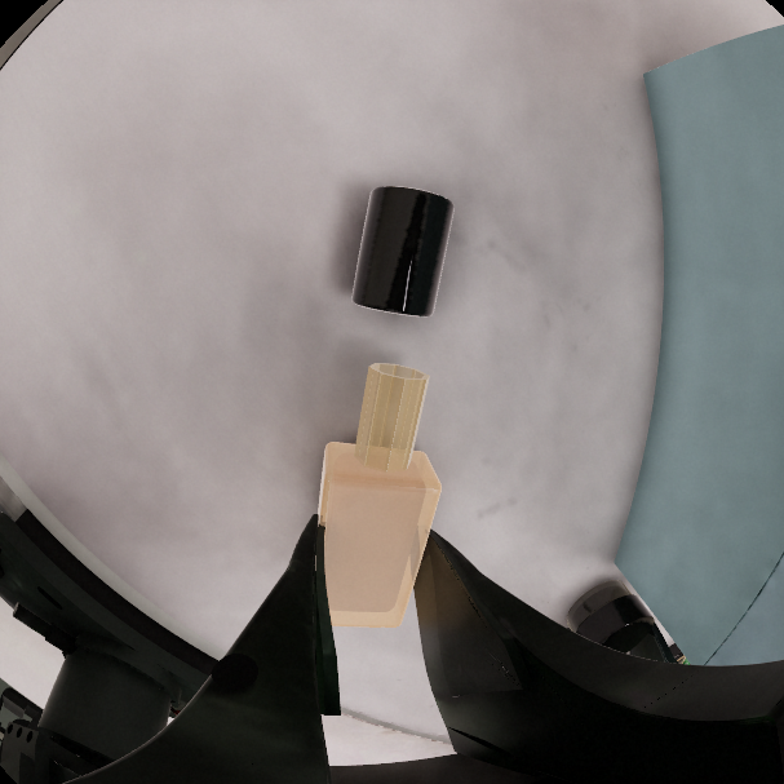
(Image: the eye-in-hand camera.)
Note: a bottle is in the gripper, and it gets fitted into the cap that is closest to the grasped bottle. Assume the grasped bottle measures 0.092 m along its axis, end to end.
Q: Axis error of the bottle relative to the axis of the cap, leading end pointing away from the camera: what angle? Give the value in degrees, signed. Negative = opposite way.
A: 3
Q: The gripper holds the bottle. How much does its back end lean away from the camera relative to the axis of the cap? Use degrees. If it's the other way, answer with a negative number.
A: -3
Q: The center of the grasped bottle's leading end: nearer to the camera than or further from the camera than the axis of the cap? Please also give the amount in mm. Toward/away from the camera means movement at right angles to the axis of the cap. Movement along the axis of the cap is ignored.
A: Can't tell exactly from this view: somewhere between 4.0 mm nearer and 10.0 mm further. I'd look again from closer, or from another side.
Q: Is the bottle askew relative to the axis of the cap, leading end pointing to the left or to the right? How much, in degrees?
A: 1° right
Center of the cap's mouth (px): (392, 309)
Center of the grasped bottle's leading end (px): (399, 371)
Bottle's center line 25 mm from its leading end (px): (383, 454)
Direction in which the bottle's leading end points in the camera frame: [0.19, -0.93, -0.30]
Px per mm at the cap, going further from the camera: 0.4
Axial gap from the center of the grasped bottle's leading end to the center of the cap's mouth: 15.9 mm
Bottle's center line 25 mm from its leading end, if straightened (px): (384, 453)
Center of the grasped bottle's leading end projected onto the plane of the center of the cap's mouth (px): (410, 312)
